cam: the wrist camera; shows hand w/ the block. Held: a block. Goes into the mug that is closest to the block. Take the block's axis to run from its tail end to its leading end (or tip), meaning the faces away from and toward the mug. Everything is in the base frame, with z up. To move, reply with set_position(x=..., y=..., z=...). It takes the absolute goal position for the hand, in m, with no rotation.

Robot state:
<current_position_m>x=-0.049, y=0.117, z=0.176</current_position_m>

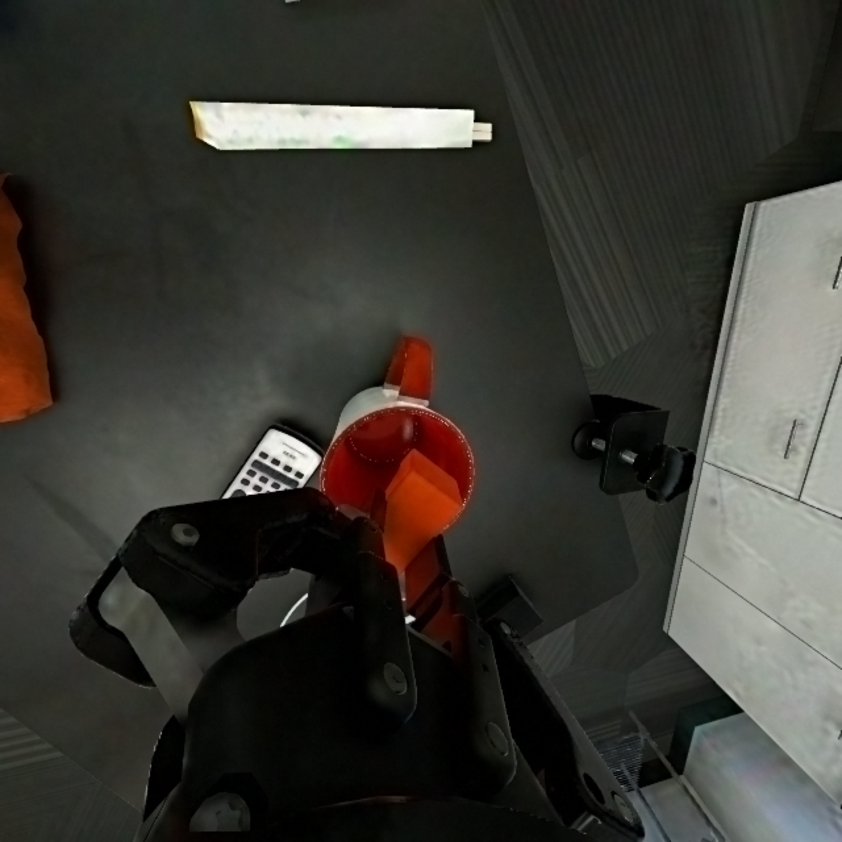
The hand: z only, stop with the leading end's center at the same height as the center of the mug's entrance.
set_position(x=-0.049, y=0.117, z=0.157)
